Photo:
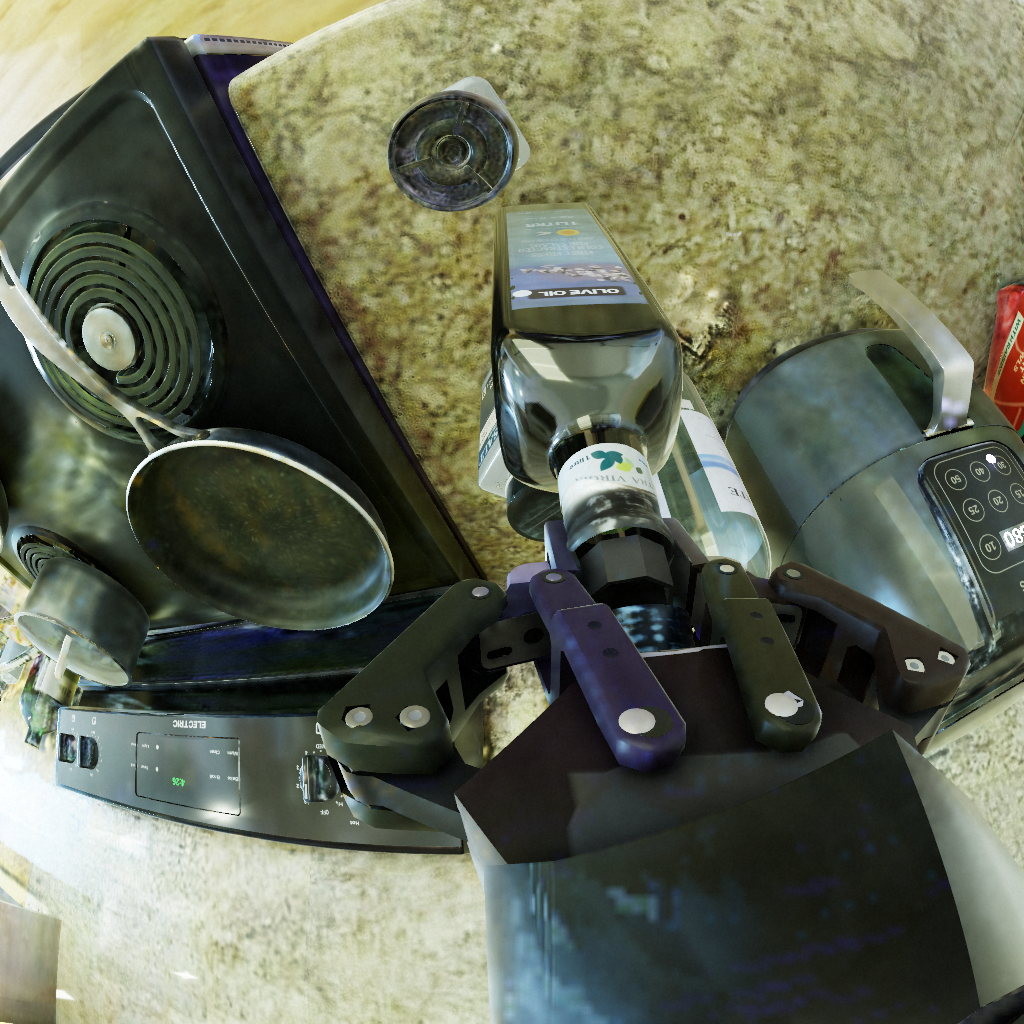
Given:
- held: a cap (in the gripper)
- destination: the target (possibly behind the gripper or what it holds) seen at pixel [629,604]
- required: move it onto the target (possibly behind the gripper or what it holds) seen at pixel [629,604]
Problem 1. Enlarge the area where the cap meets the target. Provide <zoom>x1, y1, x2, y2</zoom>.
<zoom>560, 540, 730, 710</zoom>
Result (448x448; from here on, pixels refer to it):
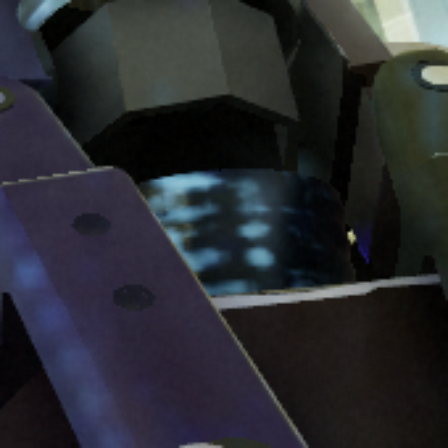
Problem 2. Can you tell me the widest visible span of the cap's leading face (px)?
304
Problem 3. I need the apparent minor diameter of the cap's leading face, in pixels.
100
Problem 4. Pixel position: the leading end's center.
[192, 227]
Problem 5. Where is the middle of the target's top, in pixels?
[183, 169]
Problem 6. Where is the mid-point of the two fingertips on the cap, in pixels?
[134, 14]
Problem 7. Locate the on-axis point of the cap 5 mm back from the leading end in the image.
[198, 272]
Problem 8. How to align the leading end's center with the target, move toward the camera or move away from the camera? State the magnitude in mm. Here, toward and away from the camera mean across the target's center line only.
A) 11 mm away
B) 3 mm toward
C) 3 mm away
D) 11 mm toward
B
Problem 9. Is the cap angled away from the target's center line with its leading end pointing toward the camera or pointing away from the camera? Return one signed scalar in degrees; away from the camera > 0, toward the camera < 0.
-10
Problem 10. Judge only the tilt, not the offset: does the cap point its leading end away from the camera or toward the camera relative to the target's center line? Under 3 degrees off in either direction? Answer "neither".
Toward
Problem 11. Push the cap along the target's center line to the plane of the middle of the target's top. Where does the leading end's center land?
[185, 185]
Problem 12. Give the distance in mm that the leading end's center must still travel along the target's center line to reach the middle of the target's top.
5 mm
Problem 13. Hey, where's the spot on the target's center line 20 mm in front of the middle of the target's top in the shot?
[213, 338]
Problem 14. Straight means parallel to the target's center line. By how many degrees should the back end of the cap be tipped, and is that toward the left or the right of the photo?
3°, toward the right.
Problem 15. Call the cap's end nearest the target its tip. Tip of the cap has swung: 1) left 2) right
2
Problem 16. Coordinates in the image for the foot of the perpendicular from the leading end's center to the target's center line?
[191, 212]
